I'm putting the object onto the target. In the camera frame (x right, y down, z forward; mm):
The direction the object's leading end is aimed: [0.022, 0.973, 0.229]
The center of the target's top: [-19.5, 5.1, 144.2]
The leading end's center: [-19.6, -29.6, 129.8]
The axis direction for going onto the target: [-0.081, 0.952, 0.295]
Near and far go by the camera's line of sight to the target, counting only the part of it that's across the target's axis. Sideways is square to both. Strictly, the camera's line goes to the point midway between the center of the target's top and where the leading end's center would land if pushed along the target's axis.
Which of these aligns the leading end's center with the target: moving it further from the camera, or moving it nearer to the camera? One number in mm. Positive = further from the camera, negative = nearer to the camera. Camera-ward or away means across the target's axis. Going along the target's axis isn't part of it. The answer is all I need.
3.1
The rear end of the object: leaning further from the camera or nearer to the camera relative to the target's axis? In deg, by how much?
5 degrees further
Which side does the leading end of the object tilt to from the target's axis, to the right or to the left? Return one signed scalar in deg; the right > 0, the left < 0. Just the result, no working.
5
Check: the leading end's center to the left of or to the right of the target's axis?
left
